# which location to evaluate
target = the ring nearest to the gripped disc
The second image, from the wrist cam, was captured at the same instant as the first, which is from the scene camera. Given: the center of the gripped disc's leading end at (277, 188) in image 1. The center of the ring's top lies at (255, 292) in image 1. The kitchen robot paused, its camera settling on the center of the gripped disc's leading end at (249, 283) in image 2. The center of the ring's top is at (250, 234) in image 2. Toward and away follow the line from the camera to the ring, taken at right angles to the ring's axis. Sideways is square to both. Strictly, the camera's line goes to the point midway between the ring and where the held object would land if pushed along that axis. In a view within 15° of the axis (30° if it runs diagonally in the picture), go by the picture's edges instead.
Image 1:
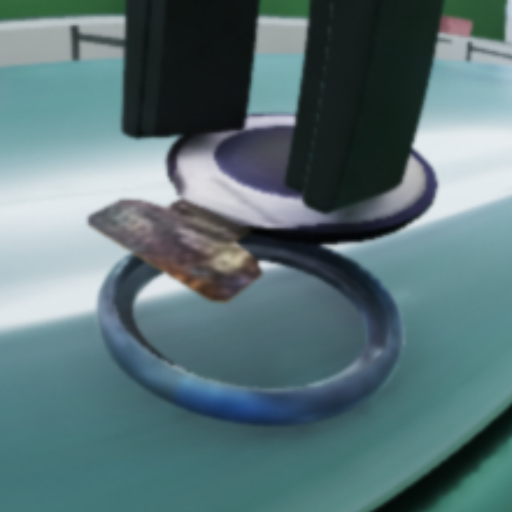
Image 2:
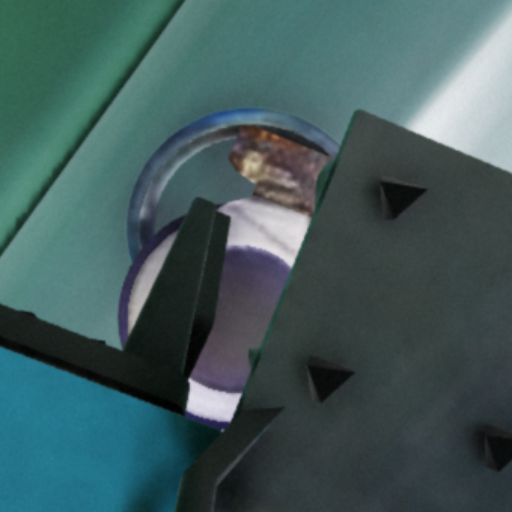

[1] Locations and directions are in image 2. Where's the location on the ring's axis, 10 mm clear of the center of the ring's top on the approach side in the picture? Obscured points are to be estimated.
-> (251, 251)

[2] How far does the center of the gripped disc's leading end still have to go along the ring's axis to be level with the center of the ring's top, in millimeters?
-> 15.8 mm

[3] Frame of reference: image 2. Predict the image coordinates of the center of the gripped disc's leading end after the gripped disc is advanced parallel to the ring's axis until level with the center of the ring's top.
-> (247, 253)

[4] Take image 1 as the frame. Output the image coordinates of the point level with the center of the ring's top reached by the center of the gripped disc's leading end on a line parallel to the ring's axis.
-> (265, 280)

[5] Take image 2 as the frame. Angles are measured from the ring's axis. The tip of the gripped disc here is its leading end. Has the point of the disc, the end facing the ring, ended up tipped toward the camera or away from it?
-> Away from it

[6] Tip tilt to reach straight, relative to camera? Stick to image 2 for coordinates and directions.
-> 7° toward the camera.

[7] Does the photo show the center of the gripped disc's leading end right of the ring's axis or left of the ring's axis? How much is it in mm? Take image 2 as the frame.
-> left, 0.9 mm

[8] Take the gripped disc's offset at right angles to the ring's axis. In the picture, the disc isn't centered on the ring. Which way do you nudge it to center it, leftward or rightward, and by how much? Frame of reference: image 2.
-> Rightward, 0.9 mm

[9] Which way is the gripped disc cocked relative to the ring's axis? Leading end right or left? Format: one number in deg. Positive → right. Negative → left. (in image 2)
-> -1

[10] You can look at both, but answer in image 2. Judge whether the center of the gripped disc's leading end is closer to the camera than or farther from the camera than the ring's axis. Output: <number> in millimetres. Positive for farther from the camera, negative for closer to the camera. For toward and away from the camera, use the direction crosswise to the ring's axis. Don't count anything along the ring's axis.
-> 4.1

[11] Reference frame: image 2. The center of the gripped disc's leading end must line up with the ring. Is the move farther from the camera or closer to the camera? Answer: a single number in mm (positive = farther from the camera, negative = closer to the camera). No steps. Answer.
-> -4.1

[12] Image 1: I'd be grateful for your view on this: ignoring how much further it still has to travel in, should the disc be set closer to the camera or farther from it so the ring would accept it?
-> closer

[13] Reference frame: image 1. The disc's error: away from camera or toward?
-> Away from the camera.

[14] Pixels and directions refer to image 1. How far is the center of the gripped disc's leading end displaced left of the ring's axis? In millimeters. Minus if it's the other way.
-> -1.3
